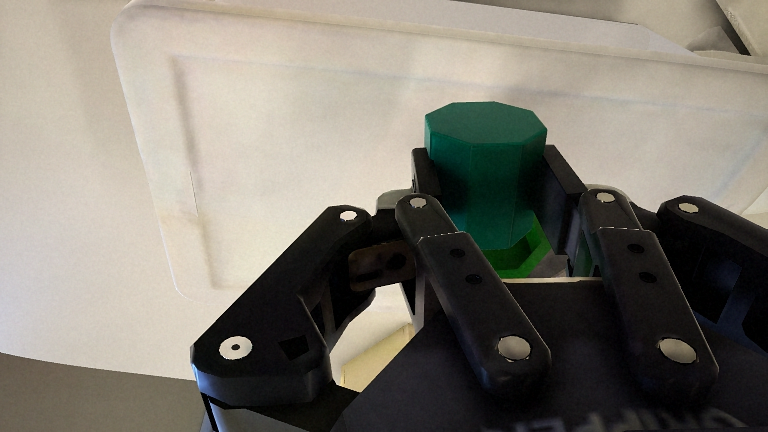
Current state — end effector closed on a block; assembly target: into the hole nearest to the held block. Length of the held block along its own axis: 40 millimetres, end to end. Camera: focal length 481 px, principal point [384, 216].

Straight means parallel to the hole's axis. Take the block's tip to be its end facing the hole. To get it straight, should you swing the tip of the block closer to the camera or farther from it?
farther
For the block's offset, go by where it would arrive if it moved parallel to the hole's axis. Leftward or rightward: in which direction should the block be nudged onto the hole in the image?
Rightward
